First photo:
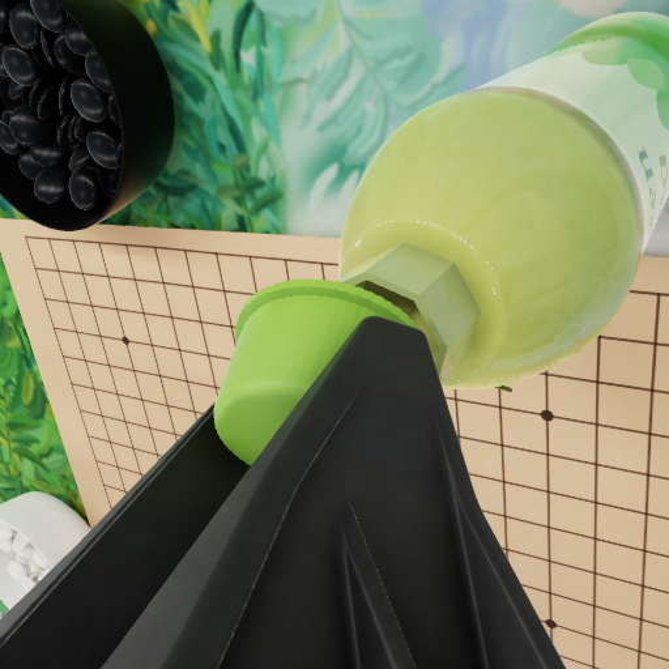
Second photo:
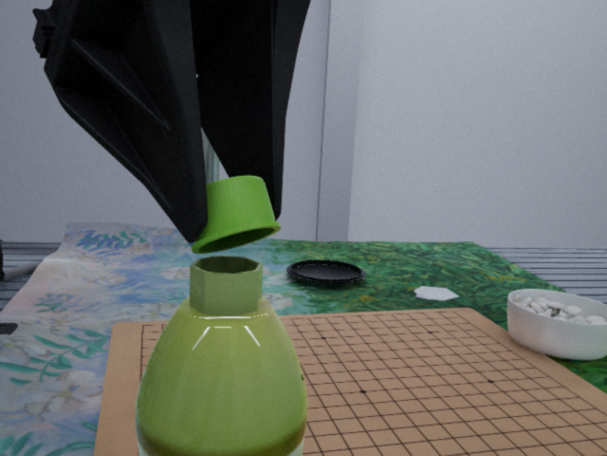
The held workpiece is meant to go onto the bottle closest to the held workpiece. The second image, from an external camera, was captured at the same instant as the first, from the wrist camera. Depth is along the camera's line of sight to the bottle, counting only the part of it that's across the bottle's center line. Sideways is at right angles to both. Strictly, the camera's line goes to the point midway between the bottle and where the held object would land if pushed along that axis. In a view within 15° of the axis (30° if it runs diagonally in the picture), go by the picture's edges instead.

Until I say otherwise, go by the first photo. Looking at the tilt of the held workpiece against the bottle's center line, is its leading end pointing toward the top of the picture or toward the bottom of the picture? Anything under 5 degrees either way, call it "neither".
Up

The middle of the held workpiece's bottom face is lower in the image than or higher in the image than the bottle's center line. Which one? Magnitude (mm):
4.6 mm higher
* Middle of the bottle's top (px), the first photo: (377, 342)
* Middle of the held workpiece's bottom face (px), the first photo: (332, 347)
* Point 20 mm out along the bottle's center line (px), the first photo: (318, 397)
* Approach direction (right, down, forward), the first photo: [0.51, -0.42, 0.75]
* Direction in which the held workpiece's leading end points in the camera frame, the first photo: [0.21, -0.76, 0.61]
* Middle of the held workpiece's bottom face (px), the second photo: (237, 240)
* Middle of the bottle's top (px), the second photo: (227, 264)
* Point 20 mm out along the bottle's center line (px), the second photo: (228, 210)
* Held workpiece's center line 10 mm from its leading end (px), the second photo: (230, 213)
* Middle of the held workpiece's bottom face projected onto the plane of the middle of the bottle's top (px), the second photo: (236, 266)
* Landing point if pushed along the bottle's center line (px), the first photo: (361, 323)
